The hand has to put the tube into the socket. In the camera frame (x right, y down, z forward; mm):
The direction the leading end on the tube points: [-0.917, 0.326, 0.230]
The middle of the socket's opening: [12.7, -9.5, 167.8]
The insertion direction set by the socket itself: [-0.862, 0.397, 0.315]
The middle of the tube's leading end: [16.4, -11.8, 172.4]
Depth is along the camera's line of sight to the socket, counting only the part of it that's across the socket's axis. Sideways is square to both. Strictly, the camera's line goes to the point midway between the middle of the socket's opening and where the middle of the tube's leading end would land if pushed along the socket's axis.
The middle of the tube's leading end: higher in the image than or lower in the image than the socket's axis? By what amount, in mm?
higher, 0.4 mm
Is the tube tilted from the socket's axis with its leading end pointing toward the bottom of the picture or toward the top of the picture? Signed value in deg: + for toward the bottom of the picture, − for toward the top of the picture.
-5.1
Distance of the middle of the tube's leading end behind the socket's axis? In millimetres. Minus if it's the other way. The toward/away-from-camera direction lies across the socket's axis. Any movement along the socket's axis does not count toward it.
5.8
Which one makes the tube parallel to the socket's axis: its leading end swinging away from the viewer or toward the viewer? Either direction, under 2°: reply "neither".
away
